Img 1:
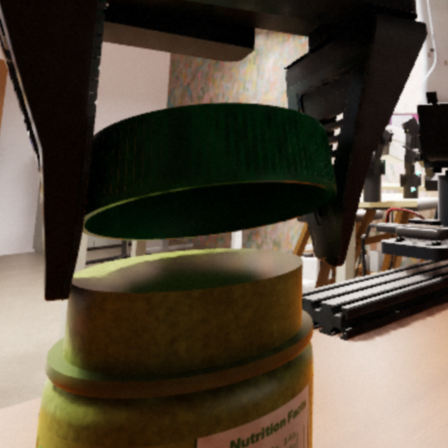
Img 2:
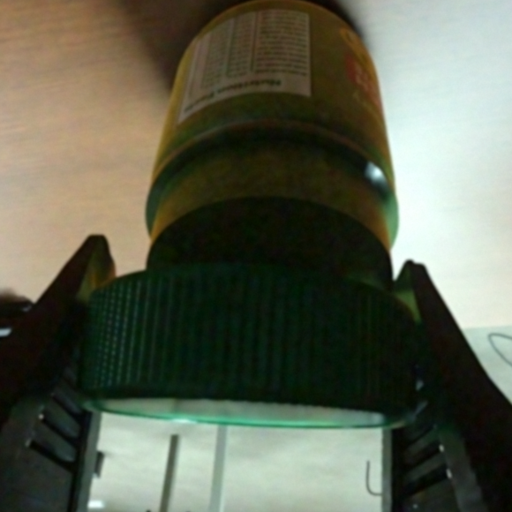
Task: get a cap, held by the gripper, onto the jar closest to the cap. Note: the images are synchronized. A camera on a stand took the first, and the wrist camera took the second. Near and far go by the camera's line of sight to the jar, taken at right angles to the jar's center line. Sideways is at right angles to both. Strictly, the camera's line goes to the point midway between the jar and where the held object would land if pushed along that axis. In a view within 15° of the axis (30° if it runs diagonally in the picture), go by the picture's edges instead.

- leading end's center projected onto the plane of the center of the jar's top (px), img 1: (215, 267)
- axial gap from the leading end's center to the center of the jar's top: 14.3 mm
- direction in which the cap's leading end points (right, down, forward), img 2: [0.05, -0.95, 0.30]

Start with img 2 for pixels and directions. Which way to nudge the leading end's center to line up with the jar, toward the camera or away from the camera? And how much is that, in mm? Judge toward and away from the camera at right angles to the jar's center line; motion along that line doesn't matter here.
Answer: 7.0 mm away

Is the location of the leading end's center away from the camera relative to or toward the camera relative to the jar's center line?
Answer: toward

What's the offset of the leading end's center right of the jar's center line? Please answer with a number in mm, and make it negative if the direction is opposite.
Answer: -3.4

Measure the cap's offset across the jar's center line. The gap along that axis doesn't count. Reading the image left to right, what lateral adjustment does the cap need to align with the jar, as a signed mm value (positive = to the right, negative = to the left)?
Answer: +3.4 mm
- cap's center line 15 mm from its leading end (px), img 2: (248, 392)

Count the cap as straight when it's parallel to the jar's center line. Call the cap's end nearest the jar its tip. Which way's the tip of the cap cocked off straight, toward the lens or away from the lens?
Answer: Toward

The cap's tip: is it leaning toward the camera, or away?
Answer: toward
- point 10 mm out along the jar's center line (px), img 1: (197, 228)
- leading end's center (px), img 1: (218, 214)
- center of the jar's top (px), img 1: (195, 265)
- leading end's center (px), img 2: (252, 322)
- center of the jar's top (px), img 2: (269, 288)
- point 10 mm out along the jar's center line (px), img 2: (267, 323)
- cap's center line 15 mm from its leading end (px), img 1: (215, 162)
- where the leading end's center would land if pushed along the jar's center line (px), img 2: (255, 269)

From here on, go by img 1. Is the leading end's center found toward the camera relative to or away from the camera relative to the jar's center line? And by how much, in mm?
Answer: 5.8 mm toward

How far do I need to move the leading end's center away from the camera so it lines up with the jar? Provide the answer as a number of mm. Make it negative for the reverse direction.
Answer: 5.8
